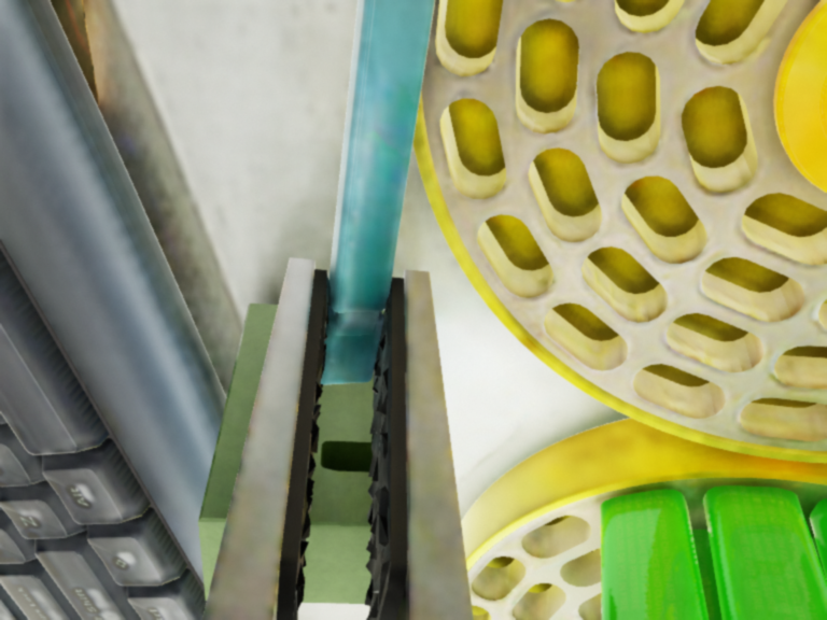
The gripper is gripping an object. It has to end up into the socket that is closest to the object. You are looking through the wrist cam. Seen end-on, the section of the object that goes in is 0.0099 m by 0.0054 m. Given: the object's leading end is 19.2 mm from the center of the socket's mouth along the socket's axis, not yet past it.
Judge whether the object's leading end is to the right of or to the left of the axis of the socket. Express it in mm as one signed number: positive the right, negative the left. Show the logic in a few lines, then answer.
Leading end at (342, 376), socket at (353, 456)
Gap along the axis ≈ 19.2 mm
Pushed straight in, it lands at (338, 456)
Its miss has a component of 15.6 px to the left
Scale that way ≈ 5.39 px/mm
Offset = 15.6 / 5.39 = 2.9 mm
Final answer: -2.9
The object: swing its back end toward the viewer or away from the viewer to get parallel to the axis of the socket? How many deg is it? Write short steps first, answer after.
If it were straight, the object would be seen about 50° from end-on
It's seen about 51° from end-on
Its back end leans 51 - 50 = 1° away from the viewer, so its leading end points toward the viewer
Final answer: 1° toward
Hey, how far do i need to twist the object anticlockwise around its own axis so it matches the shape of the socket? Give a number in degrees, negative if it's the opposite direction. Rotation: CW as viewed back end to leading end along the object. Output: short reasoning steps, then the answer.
Across its leading end, its midline runs from (315, 378) to (369, 375)
Matched to the socket, that would run from (314, 374) to (370, 379)
So it's rolled about 12° anticlockwise
Final answer: -12
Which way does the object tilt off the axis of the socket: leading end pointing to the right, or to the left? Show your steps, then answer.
Leading end at (342, 376)
50 mm back along its center line: (380, 95)
If it were straight, that would be at (358, 94)
The difference has a component of 22.7 px to the right
At about 7.35 px/mm, that's 22.7 / 7.35 = 3.1 mm
Its back end leans asin(3.1 / 50) = 4° that way, so its leading end points to the left
Final answer: left
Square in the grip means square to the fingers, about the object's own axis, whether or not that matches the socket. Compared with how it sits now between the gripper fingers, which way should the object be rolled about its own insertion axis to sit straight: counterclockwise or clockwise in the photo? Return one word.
clockwise
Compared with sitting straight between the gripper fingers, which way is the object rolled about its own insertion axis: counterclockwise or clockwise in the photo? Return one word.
counterclockwise
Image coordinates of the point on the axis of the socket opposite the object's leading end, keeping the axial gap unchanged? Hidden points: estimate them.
(359, 377)
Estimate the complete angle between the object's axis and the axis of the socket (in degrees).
4
